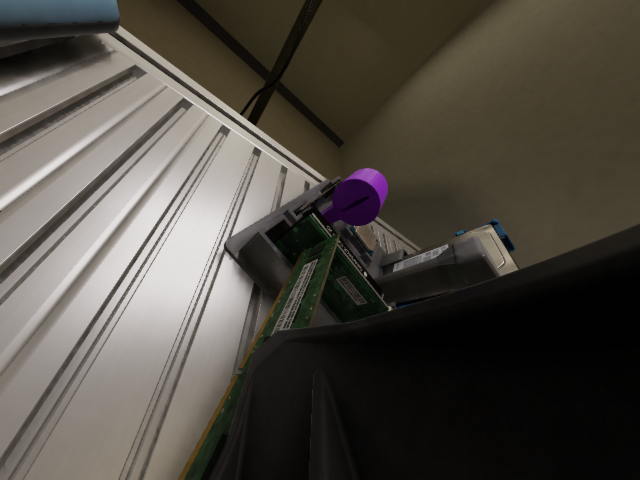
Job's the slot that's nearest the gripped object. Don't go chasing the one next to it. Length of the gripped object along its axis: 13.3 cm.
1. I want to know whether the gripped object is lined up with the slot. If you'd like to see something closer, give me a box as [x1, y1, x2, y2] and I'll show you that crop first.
[200, 120, 450, 370]
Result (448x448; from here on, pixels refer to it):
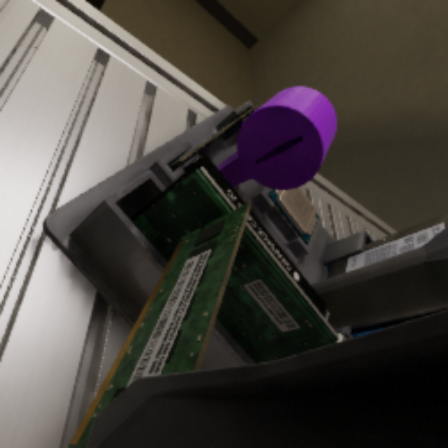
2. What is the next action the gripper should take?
Swing the gripped object's tail end 11° to the left, pivoting on its leading end. Move the gripped object 3 mm to the left and 7 mm toward the bottom of the picture. Then push it straight in.
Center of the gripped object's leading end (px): (214, 222)
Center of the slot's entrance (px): (277, 150)
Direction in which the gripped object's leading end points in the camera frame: [0.25, -0.55, 0.79]
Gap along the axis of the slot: 90 mm
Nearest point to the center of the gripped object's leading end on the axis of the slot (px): (208, 236)
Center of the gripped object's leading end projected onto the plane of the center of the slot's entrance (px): (283, 139)
